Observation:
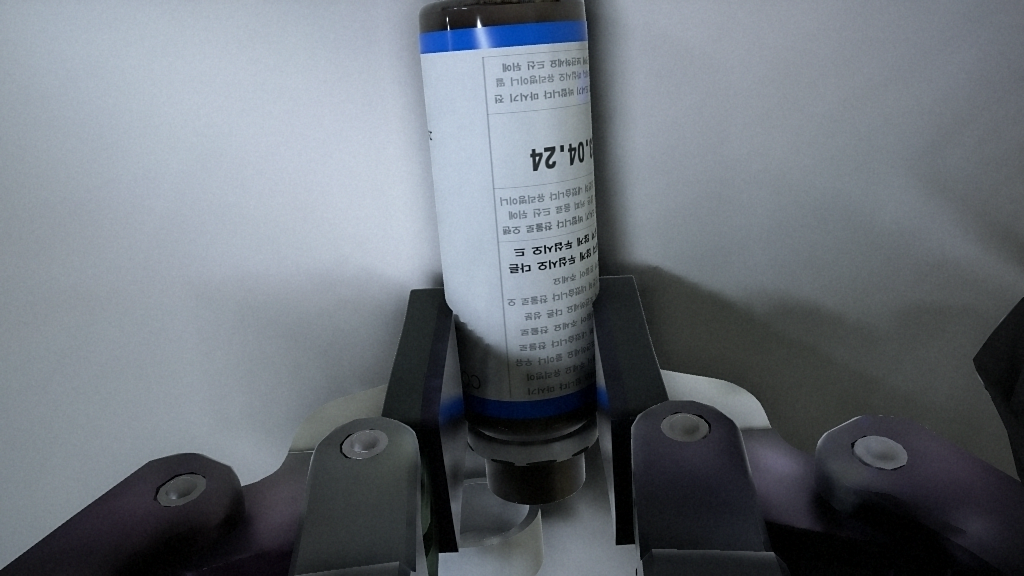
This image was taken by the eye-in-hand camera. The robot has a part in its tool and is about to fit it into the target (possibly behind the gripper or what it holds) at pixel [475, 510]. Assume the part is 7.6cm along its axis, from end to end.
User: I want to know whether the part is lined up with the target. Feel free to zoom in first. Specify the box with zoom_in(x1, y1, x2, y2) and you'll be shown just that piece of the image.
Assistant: zoom_in(240, 96, 720, 576)
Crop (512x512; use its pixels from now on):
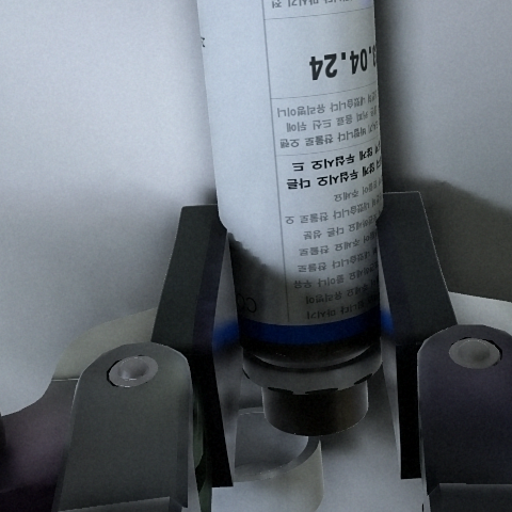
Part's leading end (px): (316, 409)
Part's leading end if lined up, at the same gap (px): (248, 421)
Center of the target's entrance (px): (251, 441)
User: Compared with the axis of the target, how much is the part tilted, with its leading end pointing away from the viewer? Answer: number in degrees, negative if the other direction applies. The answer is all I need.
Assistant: 0.3
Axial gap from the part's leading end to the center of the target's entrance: 0.004 m
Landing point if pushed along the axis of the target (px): (318, 429)
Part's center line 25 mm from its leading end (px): (304, 259)
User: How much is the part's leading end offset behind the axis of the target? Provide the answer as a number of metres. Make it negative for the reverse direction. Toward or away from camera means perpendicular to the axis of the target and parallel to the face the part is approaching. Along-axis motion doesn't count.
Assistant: 0.001
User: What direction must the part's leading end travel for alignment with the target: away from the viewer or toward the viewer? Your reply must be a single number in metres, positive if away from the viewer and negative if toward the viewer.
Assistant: -0.001
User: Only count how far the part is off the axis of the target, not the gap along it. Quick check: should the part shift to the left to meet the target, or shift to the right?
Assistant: It should shift to the left.
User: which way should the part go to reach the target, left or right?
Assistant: left
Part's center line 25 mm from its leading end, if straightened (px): (300, 259)
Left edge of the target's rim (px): (193, 449)
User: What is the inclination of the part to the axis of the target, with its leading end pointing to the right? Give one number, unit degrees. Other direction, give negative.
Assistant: -1.5
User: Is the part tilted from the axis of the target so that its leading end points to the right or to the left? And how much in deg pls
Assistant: Left, 1.5°
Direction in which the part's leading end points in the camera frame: [0.08, 0.96, 0.28]
